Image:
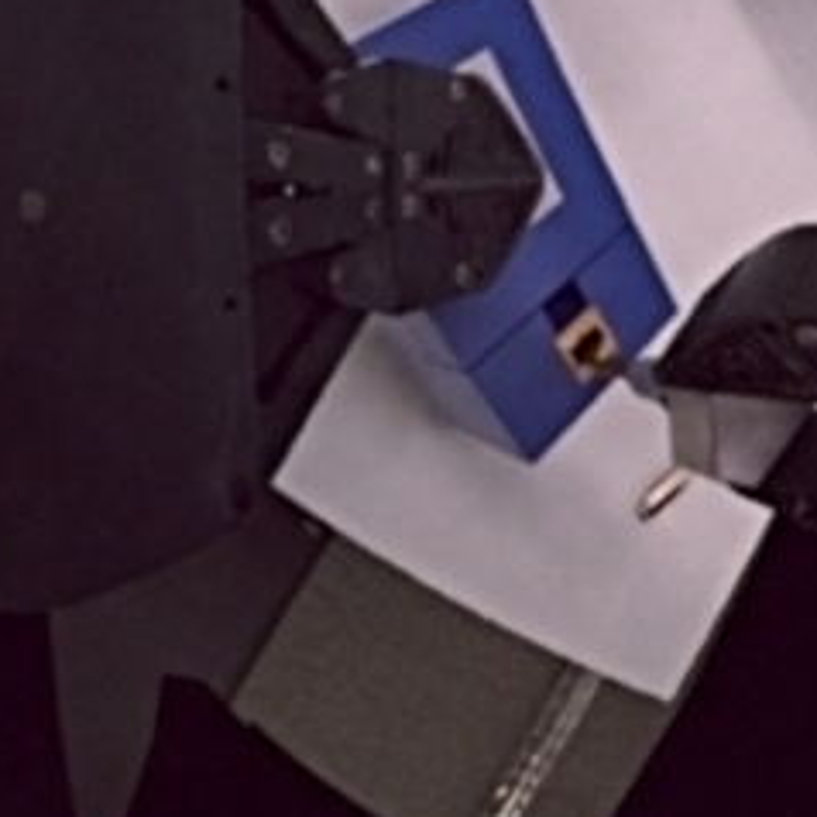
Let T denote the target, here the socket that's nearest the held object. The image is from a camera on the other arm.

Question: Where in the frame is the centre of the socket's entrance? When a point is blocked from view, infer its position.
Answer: (588, 345)

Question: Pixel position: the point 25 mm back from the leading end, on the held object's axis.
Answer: (637, 373)

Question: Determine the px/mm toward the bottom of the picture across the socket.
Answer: 3.2

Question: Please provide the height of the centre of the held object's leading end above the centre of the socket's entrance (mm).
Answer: 2.7

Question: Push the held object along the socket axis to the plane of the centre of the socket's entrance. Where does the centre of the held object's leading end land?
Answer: (580, 353)

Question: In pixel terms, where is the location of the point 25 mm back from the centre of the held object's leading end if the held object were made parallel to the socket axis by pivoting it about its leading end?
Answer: (640, 368)

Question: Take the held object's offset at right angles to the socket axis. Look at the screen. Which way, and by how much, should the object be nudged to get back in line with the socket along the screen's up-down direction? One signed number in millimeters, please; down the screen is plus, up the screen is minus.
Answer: -3.2 mm

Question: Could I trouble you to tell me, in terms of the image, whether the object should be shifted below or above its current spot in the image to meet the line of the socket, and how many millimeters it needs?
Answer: Above, 3.2 mm

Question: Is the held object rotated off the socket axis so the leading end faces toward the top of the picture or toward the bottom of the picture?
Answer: Up

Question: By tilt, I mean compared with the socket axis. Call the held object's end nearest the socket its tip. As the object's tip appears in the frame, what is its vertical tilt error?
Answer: Tip tilted up

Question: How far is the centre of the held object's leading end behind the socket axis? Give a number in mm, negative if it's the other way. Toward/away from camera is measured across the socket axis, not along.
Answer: -2.4

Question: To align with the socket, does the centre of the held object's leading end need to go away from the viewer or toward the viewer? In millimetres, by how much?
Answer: 2.4 mm away
